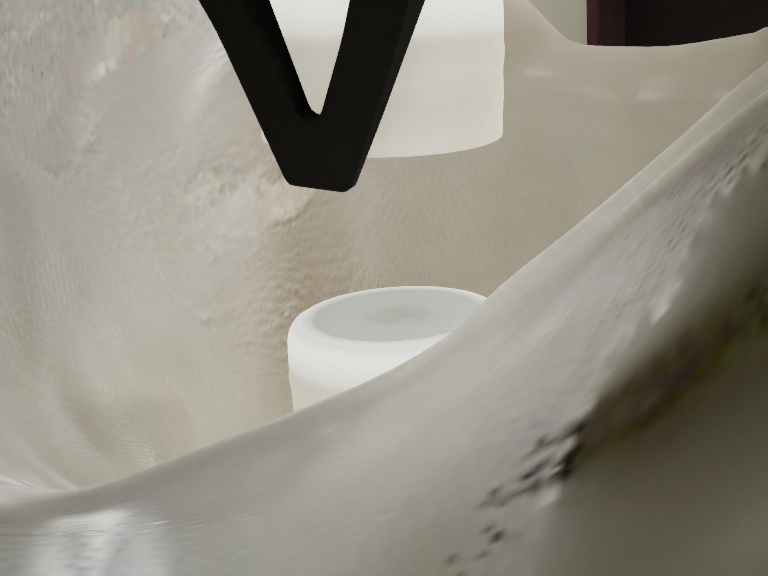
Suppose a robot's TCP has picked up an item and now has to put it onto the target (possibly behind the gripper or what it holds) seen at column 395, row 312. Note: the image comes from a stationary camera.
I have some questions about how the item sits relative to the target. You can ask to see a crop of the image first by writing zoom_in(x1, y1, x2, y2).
zoom_in(270, 40, 610, 380)
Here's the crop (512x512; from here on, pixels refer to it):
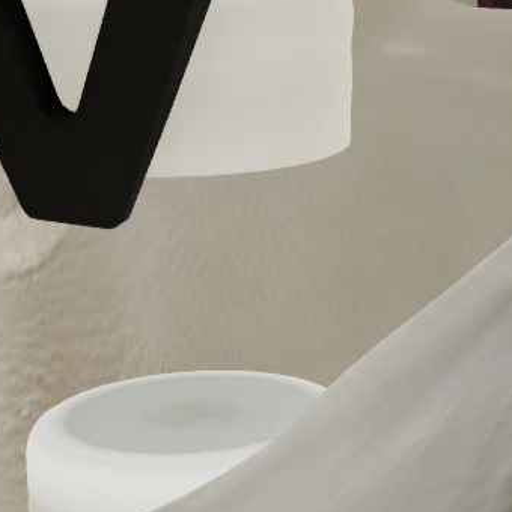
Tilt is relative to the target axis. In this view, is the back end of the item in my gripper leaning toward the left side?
No
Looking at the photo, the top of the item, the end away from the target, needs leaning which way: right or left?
left
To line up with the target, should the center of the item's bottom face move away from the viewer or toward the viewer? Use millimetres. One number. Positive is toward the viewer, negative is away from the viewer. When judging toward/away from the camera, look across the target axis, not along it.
0.2
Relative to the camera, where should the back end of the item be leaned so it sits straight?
Away from the camera
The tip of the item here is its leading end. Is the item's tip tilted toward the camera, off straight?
No.
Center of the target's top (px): [189, 410]
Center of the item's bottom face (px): [168, 139]
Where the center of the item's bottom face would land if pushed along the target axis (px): [189, 410]
